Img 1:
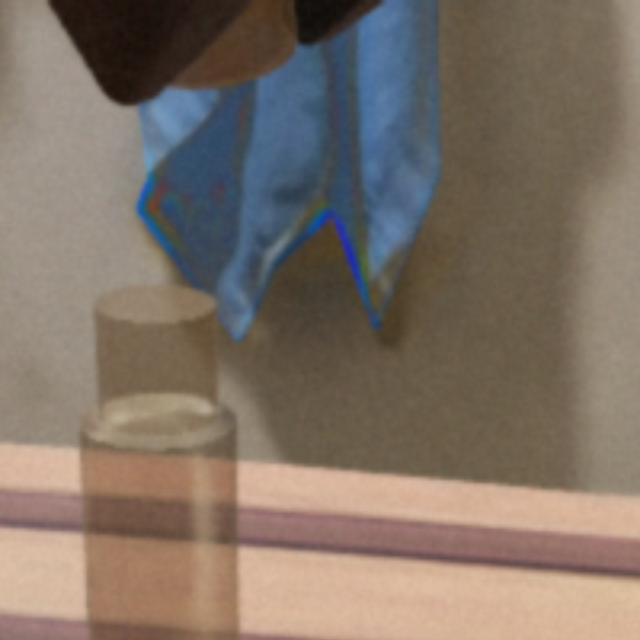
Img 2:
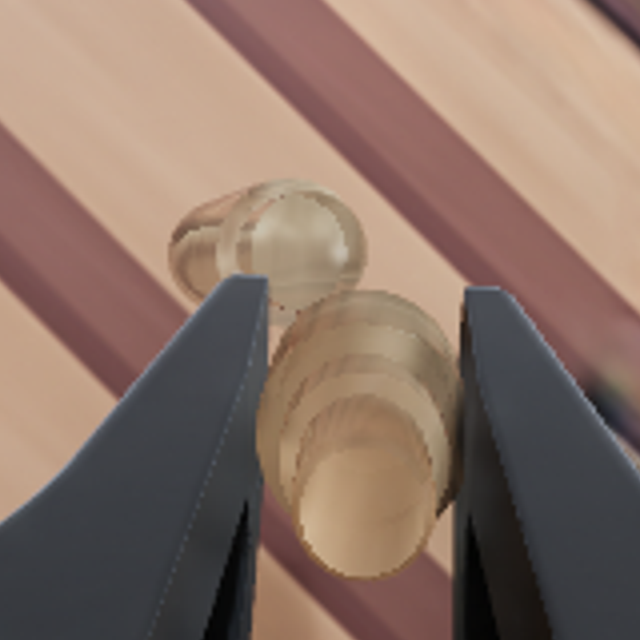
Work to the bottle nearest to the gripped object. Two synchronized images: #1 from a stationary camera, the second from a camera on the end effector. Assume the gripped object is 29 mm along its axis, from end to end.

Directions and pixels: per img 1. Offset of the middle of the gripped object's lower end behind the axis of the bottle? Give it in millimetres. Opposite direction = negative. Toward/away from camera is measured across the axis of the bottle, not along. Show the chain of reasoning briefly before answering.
Leading end at (209, 49), bottle at (155, 303)
Gap along the axis ≈ 23.6 mm
Pushed straight on, it lands at (215, 334)
Its miss has a component of 31.6 px toward the viewer
Scale that way ≈ 3.79 px/mm
Offset = 31.6 / 3.79 = 8.3 mm
=> -8.3
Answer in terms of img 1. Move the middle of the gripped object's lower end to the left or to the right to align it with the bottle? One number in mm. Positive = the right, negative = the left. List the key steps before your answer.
Leading end at (209, 49), bottle at (155, 303)
Gap along the axis ≈ 23.6 mm
Pushed straight on, it lands at (215, 334)
Its miss has a component of 58.9 px to the right
Scale that way ≈ 11.84 px/mm
Offset = 58.9 / 11.84 = 5.0 mm
=> -5.0
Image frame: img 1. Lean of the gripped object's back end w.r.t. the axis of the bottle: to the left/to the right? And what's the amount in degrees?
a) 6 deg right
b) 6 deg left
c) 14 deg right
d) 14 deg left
b
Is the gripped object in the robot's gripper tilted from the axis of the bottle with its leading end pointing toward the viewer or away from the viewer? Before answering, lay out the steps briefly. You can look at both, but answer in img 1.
If it were straight, the gripped object would be seen about 78° from end-on
It's seen about 65° from end-on
Its back end leans 78 - 65 = 13° toward the viewer, so its leading end points away from the viewer
=> away
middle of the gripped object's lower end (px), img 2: (364, 387)
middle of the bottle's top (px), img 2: (309, 251)
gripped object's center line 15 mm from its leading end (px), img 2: (363, 442)
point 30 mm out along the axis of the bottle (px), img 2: (378, 248)
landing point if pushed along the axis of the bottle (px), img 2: (311, 366)
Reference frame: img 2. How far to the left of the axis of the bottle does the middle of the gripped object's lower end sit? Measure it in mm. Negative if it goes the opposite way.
-0.2
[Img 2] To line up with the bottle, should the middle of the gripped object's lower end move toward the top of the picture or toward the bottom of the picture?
up
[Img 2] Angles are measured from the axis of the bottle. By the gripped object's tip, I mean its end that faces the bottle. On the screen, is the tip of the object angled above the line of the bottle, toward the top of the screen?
Yes
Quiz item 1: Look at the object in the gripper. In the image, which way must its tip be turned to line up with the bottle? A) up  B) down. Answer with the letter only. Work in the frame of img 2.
B
